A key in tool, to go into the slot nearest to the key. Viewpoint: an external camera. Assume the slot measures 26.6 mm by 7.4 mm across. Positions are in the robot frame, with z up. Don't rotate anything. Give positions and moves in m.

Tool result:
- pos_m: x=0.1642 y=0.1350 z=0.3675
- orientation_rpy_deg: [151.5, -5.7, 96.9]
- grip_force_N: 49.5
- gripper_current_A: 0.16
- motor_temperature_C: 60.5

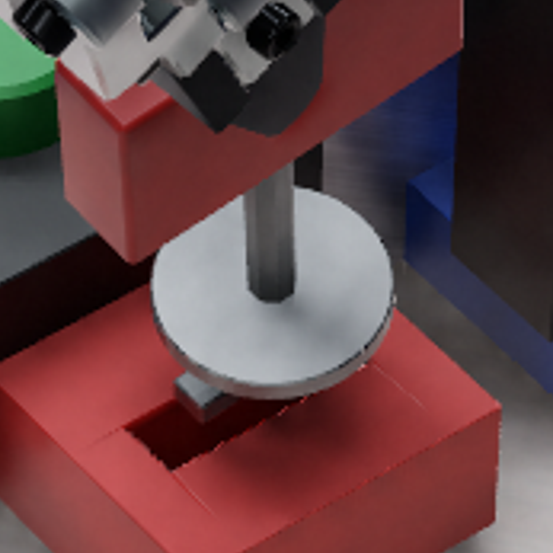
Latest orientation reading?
[151.5, -5.7, 96.9]
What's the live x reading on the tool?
0.1642
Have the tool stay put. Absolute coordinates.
x=0.1642 y=0.1350 z=0.3675
